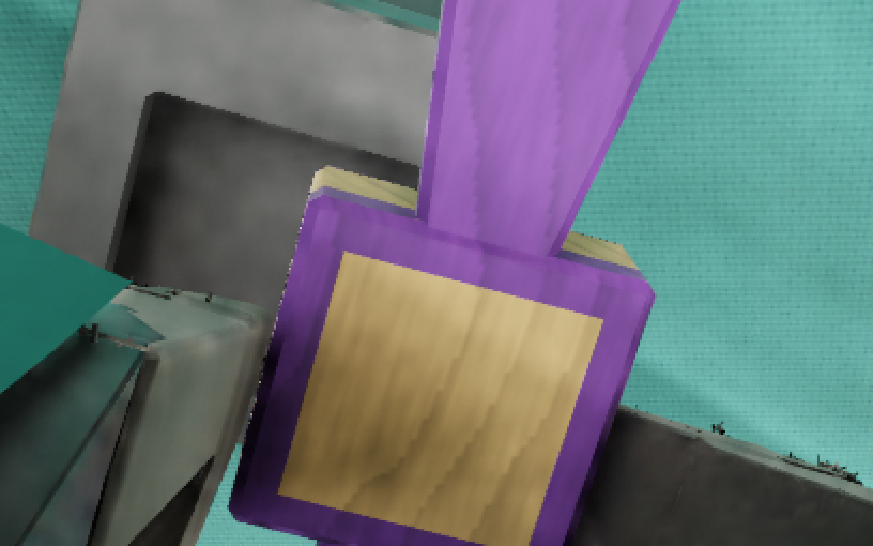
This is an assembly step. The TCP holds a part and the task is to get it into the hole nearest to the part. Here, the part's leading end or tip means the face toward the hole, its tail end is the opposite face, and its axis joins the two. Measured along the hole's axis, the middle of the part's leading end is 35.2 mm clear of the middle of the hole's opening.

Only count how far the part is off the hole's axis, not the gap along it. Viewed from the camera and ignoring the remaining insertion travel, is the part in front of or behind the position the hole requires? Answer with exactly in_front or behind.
in_front

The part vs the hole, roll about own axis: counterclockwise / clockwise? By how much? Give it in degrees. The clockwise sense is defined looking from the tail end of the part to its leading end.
1 deg counterclockwise

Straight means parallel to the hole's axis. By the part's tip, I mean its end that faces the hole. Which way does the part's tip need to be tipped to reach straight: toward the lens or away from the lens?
Toward the lens, by 3°.

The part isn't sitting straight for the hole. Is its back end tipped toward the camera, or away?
Toward

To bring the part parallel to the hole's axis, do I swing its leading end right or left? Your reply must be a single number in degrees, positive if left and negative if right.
0

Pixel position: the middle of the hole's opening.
(253, 262)

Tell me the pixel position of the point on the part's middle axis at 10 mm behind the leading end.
(435, 386)

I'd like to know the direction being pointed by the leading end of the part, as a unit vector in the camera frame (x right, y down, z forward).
[-0.02, -0.28, 0.96]

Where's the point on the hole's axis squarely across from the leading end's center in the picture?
(221, 367)

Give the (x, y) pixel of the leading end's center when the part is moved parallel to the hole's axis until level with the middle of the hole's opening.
(421, 249)
